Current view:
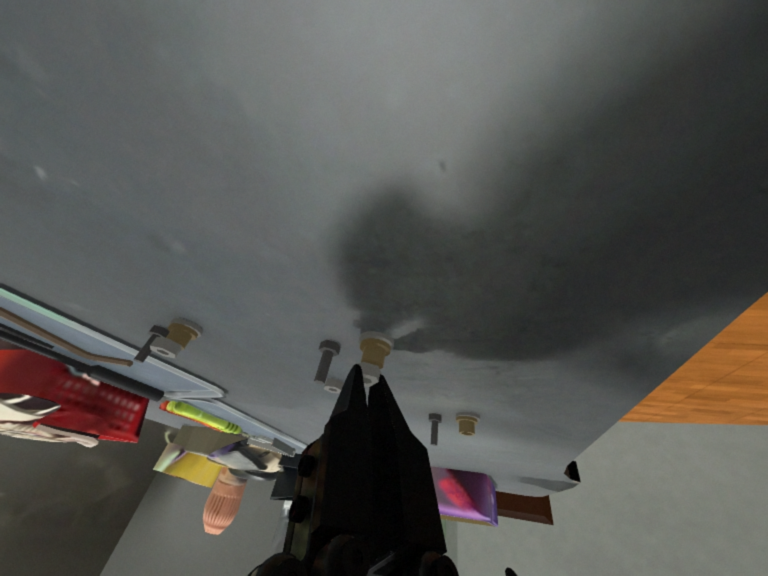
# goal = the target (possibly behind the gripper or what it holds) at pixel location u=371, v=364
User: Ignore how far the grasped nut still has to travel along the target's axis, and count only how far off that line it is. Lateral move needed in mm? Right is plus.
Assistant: 2 mm
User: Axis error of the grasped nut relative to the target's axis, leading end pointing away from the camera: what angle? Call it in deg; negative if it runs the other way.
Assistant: 5
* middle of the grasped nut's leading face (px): (367, 369)
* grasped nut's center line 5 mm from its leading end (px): (365, 380)
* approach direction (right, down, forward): [0.16, -0.77, 0.62]
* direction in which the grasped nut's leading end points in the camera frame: [0.14, -0.72, 0.68]
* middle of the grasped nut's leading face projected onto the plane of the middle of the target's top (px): (368, 363)
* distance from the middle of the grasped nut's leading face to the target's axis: 2 mm
